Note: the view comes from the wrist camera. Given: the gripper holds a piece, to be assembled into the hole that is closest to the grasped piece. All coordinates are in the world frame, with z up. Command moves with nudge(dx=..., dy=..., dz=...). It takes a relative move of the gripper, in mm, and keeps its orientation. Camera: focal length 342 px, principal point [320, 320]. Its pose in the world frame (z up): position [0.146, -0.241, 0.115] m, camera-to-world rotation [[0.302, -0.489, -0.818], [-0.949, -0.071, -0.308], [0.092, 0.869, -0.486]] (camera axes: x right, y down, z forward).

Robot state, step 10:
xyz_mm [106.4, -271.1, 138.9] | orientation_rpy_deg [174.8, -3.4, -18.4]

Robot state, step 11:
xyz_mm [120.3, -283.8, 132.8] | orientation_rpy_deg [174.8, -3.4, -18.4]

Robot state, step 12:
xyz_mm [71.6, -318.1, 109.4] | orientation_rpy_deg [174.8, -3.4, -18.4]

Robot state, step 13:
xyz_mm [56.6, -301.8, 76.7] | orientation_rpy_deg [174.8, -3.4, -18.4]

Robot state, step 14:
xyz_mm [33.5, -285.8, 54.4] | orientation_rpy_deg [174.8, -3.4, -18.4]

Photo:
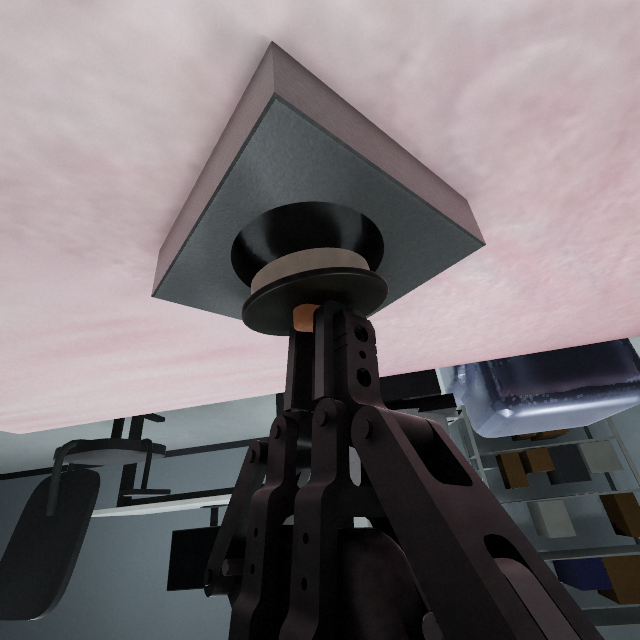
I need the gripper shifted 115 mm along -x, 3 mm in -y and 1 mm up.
nudge(dx=-115.0, dy=-3.0, dz=1.0)

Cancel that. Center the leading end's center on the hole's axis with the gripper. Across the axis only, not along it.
nudge(dx=6.6, dy=2.2, dz=0.0)

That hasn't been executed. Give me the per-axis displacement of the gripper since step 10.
[-72.9, -14.7, -84.5]
